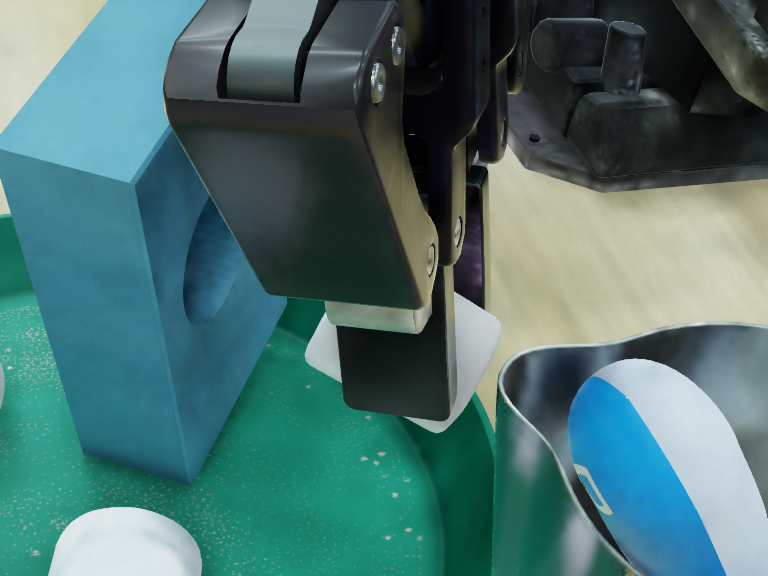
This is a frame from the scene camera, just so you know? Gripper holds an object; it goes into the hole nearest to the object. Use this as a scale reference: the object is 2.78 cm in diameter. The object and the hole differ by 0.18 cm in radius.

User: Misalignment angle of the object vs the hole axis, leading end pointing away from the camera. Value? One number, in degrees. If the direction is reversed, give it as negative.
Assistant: -16.0
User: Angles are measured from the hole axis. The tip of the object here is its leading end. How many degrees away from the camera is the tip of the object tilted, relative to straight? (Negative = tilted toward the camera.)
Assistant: -16.0°
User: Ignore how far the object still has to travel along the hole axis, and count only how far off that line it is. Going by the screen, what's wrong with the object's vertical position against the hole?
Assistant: It's low
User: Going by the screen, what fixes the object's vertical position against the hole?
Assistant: Bring it higher
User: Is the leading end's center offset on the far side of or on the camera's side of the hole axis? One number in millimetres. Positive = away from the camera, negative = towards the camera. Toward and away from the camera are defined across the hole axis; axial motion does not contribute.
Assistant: +7.6
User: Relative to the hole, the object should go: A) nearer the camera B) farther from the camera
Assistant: A
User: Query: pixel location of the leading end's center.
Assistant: (334, 299)
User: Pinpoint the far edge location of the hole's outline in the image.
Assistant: (241, 257)
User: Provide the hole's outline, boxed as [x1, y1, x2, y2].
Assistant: [183, 174, 248, 326]
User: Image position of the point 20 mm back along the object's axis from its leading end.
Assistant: (419, 348)
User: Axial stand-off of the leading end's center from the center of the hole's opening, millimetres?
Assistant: 24.2 mm
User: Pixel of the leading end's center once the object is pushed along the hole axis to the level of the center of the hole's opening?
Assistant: (225, 269)
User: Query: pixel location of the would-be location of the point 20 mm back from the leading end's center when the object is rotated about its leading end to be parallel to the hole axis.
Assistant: (428, 325)
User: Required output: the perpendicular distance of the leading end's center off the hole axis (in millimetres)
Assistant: 8.3 mm
